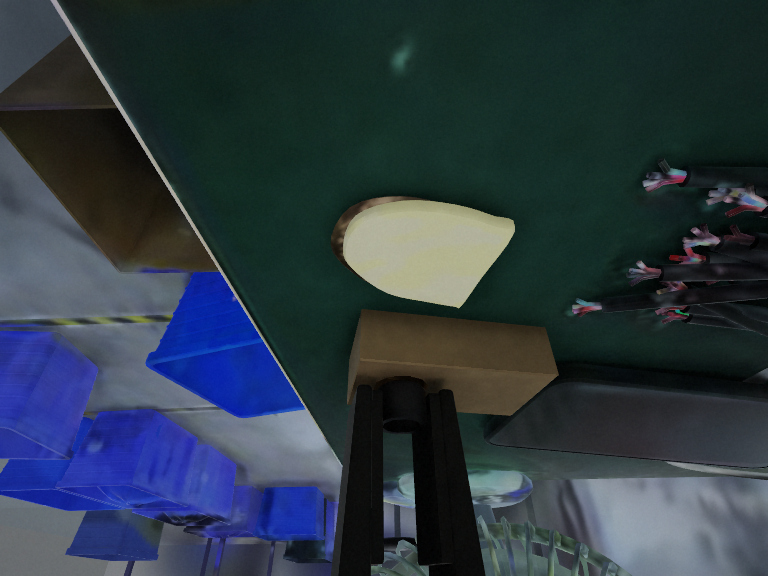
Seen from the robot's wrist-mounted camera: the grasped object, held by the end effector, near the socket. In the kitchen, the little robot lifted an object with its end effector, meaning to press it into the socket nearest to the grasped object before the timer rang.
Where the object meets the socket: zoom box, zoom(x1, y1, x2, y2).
zoom(350, 340, 460, 450)
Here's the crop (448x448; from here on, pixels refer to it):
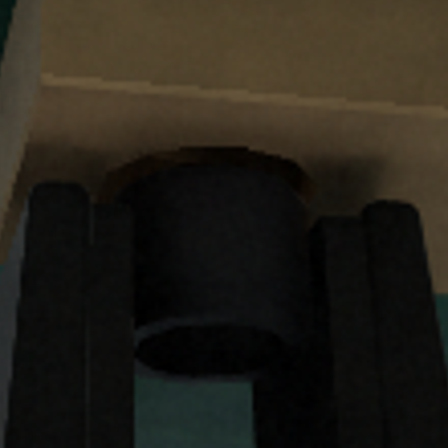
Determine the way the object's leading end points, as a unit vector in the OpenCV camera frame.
[-0.02, -0.79, 0.61]
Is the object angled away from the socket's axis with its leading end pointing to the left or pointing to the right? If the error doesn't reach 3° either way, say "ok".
ok
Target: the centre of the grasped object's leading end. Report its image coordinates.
(204, 206)
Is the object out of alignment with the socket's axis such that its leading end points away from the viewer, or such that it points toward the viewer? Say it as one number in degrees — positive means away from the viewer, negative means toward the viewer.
0
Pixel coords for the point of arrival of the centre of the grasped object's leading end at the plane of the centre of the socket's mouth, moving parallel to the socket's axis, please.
(203, 172)
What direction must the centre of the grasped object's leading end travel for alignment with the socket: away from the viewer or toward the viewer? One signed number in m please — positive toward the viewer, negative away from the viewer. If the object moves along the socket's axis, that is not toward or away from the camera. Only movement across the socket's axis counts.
-0.0039
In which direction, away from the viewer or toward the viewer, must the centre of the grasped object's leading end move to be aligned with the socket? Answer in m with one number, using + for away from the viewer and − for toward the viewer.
0.0039
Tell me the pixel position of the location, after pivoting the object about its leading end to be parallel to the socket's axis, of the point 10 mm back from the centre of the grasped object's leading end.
(208, 340)
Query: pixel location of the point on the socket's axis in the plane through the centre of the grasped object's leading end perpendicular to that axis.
(208, 227)
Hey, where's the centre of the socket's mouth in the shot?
(207, 193)
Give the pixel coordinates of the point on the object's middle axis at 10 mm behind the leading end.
(210, 340)
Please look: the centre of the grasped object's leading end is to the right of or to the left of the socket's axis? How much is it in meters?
left, 0.0002 m
